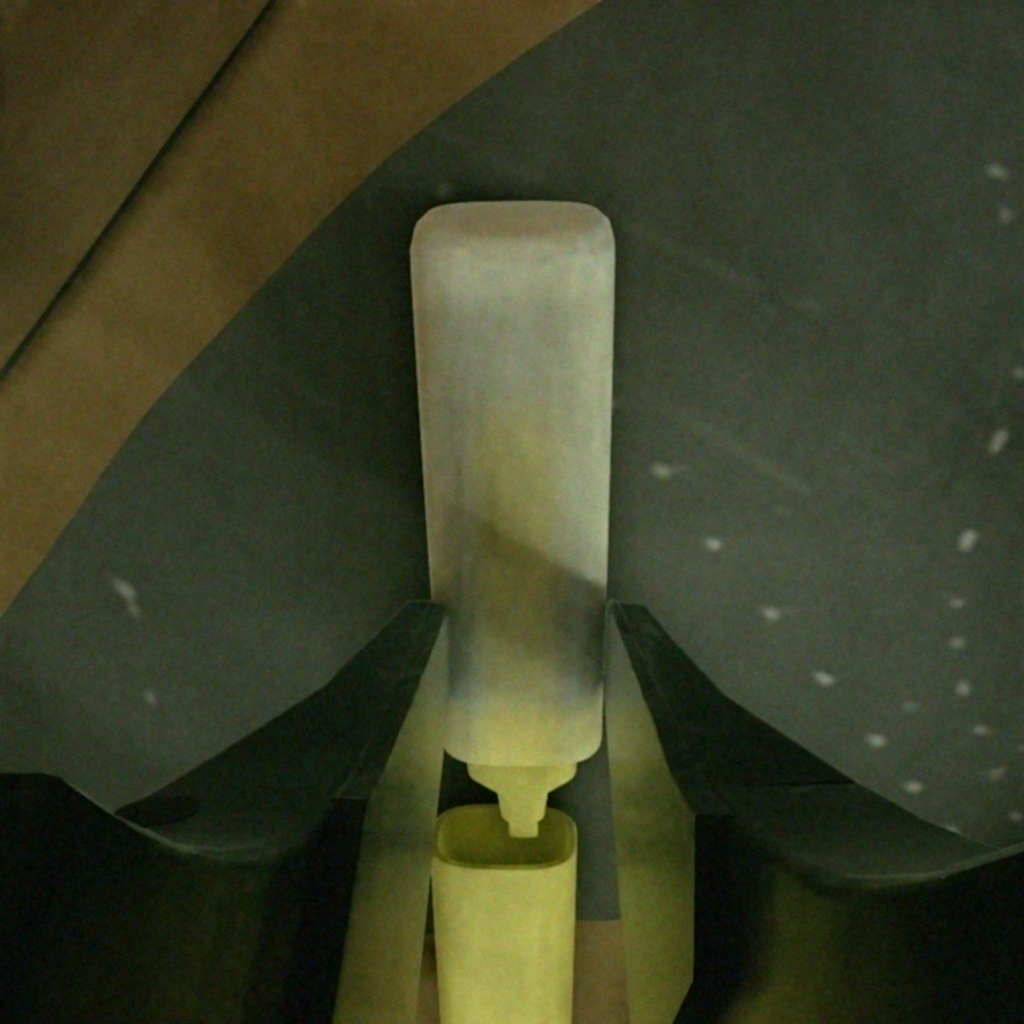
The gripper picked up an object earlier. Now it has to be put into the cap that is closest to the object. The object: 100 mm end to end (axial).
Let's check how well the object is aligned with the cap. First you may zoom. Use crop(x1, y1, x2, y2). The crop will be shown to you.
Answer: crop(350, 620, 670, 940)
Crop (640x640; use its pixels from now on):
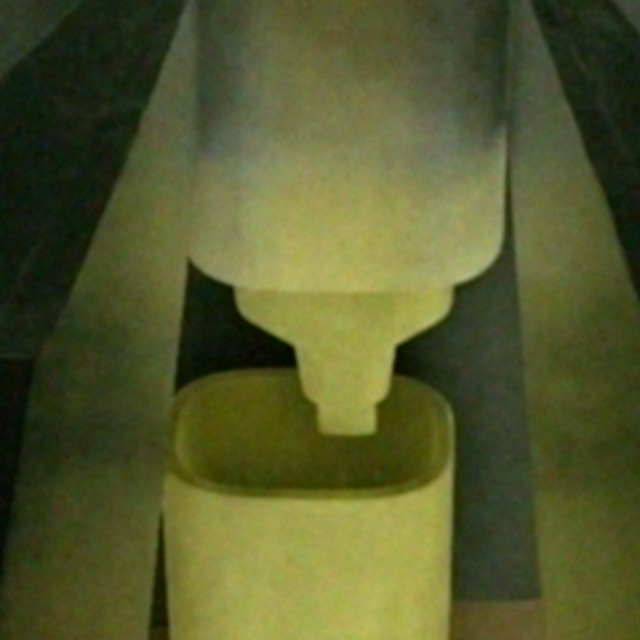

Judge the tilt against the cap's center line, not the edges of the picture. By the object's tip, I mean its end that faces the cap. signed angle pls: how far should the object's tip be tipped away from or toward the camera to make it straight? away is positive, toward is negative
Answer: -8.1°

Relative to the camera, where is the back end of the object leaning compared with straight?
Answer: Toward the camera

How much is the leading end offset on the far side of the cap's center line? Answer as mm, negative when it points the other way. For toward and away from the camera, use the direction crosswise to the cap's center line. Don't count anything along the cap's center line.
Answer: -2

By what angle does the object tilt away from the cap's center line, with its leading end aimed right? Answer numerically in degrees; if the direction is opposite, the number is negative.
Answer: 0.5

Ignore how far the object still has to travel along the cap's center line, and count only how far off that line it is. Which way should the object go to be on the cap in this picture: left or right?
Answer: left
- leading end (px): [346, 428]
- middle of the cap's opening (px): [307, 431]
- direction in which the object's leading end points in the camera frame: [0.02, 0.84, 0.54]
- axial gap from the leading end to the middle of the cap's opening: 2 mm
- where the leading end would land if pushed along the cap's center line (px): [346, 451]
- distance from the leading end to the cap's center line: 4 mm
